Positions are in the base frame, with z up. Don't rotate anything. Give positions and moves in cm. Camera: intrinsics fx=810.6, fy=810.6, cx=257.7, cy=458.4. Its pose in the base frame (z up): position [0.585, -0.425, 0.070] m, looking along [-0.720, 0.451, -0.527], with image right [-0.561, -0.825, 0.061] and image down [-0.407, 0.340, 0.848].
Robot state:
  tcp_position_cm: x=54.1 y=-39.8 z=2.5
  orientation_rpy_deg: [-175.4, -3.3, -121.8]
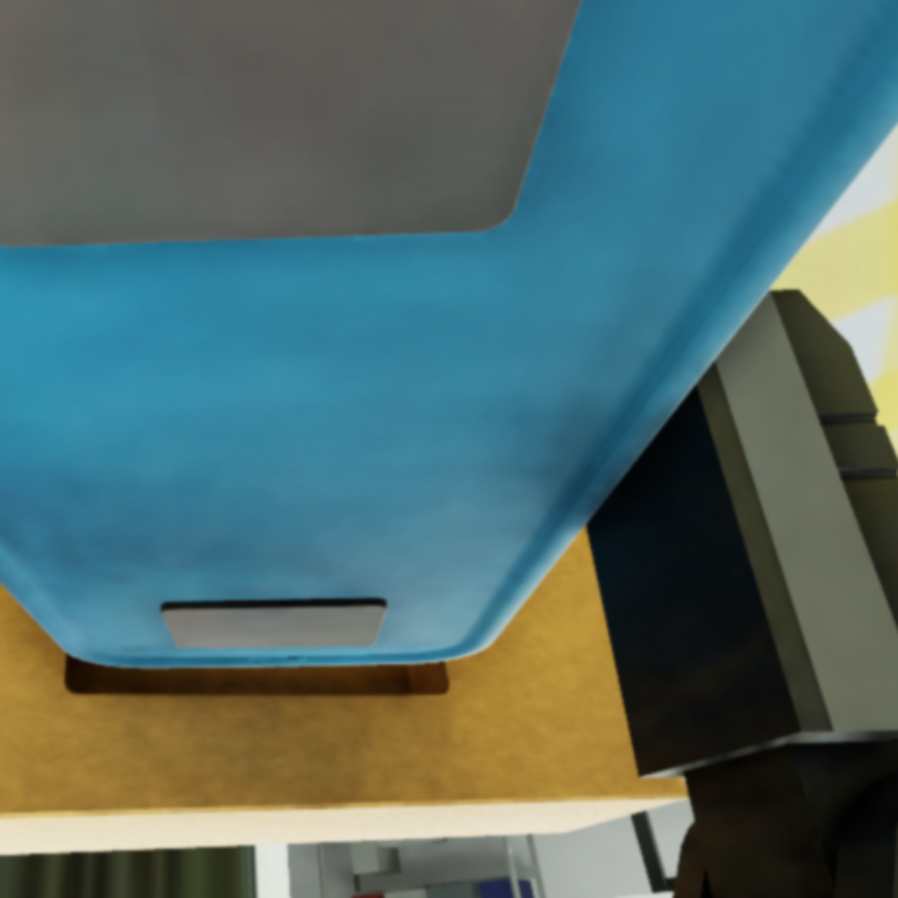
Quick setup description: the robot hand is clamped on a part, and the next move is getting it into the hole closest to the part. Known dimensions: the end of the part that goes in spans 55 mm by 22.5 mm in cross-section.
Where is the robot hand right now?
x=54.1 y=-39.8 z=2.5

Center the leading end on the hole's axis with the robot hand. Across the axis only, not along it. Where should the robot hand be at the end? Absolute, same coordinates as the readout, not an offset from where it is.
x=54.1 y=-39.8 z=2.5

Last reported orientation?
[-175.4, -3.3, -121.8]
